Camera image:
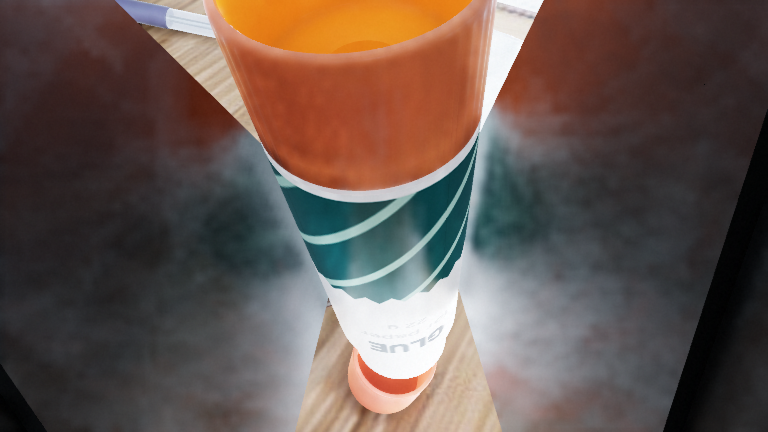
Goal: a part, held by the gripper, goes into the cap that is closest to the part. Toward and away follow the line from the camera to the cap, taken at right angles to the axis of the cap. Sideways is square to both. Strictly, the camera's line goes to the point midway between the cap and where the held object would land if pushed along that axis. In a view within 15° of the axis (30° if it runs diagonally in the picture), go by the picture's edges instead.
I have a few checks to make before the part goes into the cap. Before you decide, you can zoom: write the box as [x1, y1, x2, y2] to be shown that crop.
[290, 62, 660, 432]
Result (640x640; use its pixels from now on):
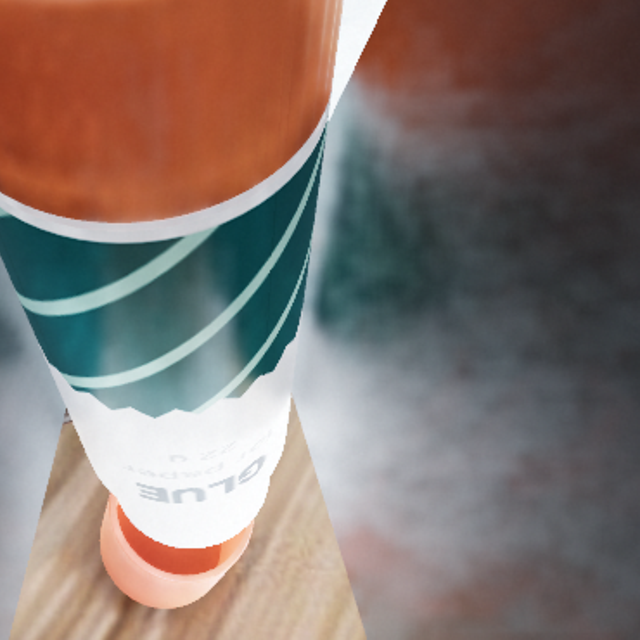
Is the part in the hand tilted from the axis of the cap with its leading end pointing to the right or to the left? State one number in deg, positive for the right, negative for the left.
11
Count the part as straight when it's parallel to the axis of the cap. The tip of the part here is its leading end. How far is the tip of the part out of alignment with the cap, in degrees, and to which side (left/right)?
11 degrees, right
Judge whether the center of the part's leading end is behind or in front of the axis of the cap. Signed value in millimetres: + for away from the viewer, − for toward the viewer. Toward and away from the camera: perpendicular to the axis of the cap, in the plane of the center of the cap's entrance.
-4.5
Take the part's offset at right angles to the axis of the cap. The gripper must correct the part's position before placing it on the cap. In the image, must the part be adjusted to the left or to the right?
To the right
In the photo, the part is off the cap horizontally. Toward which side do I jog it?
The right side
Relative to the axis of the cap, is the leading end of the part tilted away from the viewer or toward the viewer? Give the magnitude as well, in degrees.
away, 6°
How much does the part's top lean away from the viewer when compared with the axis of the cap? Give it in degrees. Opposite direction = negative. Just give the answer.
-6
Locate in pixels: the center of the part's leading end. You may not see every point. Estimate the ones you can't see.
[190, 468]
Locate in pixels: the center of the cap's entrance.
[182, 506]
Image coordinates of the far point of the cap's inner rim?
[211, 450]
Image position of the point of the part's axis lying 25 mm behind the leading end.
[181, 400]
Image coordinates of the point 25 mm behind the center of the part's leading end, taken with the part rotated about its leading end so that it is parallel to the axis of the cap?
[225, 400]
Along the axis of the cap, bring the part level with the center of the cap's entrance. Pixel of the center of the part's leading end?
[162, 522]
